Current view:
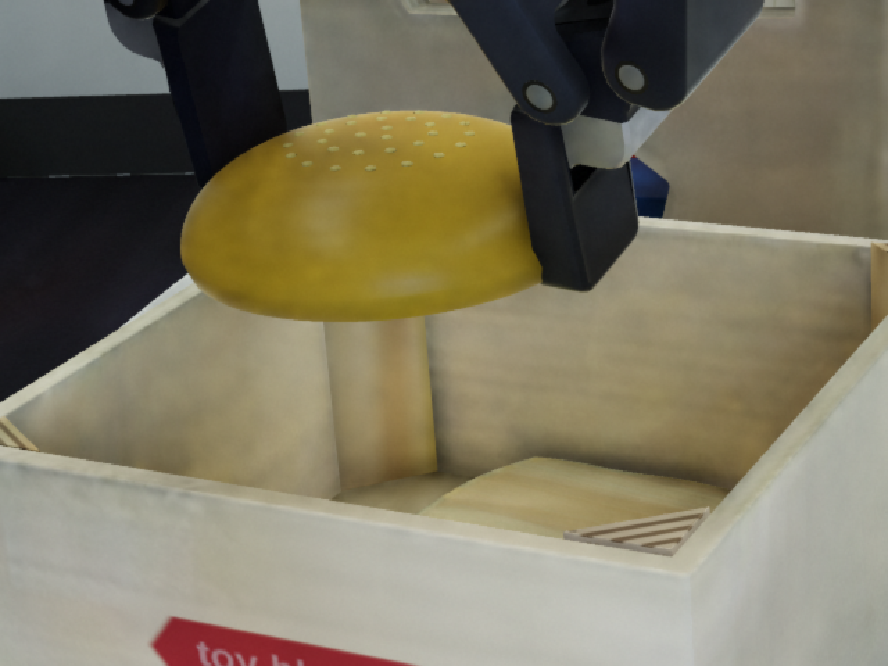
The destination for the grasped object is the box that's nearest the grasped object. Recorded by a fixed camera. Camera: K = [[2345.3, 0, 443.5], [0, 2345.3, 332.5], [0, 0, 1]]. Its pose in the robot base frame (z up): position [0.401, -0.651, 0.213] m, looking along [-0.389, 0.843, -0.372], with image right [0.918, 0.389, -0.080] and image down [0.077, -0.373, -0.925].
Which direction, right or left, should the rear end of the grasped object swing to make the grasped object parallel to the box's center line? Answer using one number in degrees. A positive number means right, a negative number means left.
0
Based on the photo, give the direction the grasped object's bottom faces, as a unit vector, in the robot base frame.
[0.00, 0.00, -1.00]
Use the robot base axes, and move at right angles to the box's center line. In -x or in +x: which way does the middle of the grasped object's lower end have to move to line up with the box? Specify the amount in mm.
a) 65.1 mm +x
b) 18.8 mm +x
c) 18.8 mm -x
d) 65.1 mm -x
b
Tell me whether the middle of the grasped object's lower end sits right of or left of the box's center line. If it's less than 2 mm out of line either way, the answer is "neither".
left
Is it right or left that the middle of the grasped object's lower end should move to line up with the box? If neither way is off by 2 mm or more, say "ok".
right
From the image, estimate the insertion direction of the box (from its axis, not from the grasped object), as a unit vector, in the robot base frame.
[0.00, 0.00, -1.00]
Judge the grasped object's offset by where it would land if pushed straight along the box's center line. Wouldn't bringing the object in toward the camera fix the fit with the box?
Yes
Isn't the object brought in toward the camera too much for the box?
No
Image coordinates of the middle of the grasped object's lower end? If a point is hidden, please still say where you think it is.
(389, 251)
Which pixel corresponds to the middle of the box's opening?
(479, 341)
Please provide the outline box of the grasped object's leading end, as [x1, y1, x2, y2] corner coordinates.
[190, 186, 590, 328]
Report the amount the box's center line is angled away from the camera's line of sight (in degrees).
68°
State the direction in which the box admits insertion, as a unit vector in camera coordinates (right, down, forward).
[0.08, 0.92, 0.37]
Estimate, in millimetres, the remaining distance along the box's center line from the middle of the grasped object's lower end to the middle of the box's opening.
12.4 mm
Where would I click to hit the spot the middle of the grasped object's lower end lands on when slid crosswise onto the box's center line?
(473, 273)
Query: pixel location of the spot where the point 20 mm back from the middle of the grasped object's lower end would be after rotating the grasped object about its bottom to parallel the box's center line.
(379, 141)
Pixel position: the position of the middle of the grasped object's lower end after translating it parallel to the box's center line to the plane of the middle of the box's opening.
(396, 317)
